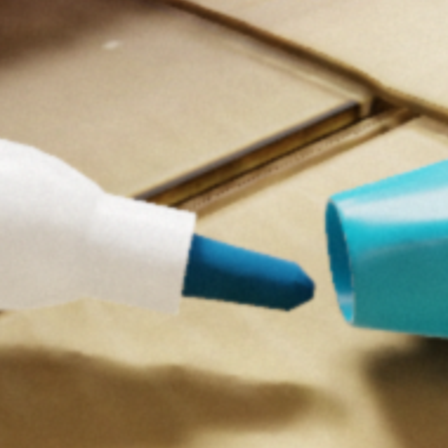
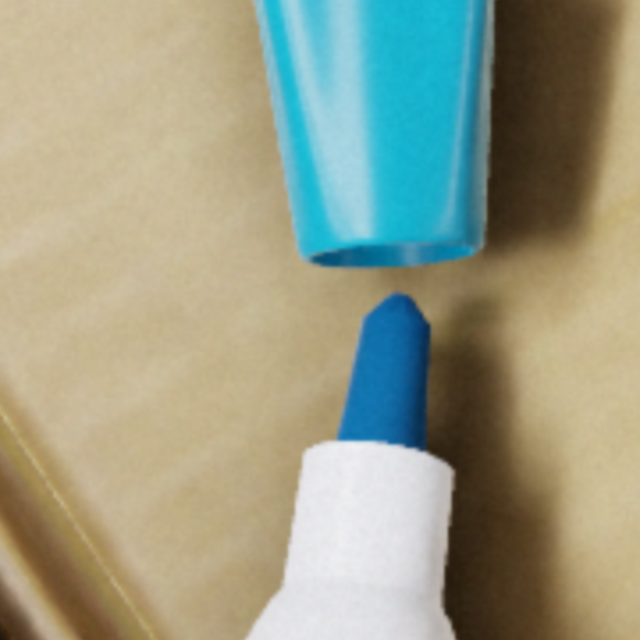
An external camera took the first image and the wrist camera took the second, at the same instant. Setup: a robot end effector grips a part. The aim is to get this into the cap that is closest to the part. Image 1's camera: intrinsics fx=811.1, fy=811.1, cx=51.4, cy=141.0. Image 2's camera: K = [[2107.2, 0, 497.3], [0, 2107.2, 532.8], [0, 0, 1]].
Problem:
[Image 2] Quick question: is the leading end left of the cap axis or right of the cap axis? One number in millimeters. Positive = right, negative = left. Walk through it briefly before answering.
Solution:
Leading end at [400, 297], cap at [392, 255]
Gap along the axis ≈ 2.5 mm
Pushed straight in, it lands at [397, 260]
Its miss has a component of 5.5 px right
Scale that way ≈ 14.84 px/mm
Offset = 5.5 / 14.84 = 0.4 mm
=> 0.4

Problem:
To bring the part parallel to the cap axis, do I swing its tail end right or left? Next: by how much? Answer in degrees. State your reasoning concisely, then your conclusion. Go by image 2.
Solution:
Leading end at [400, 297]
10 mm back along its center line: [382, 436]
If it were straight, that would be at [409, 443]
The difference has a component of 26.4 px left
At about 14.83 px/mm, that's 26.4 / 14.83 = 1.8 mm
Its tail end leans asin(1.8 / 10) = 10° that way, so its leading end points right
=> Right, 10 degrees

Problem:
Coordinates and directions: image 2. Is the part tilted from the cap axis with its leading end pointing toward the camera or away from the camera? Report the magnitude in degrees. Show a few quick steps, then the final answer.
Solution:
If it were straight, the part would be seen about 84° from end-on
It's seen about 69° from end-on
Its tail end leans 84 - 69 = 15° toward the camera, so its leading end points away from the camera
=> Away, 15 degrees

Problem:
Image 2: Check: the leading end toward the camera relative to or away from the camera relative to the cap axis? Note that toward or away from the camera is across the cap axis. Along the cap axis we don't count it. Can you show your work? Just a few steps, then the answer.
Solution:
Image 2: leading end at [400, 297], cap at [392, 255]
Image 1: leading end at [313, 291], cap at [338, 260]
Let g be the gap along the axis, d the offset away from image 2's camera, and s the offset to the right in image 2
s ≈ 0.4 mm
In image 2 it looks 2.9 mm out along the axis: 0.99 g + 0.13 d = 2.9
In image 1 it looks 2.6 mm across the axis (down is positive): 0.82 d + 0.57 s = 2.6
Solving: g = 2.5 mm, d = 2.9 mm
=> Away
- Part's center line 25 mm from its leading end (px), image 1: [58, 237]
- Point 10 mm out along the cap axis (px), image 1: [229, 271]
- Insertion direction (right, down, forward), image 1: [0.98, -0.13, -0.16]
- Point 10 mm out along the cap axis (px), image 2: [401, 404]
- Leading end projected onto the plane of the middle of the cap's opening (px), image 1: [341, 288]

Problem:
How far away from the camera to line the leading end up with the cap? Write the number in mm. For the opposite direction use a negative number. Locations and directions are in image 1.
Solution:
-1.4

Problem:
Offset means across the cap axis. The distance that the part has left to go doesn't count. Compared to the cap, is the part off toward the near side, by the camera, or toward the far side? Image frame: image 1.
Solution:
Toward the far side, 1.4 mm.
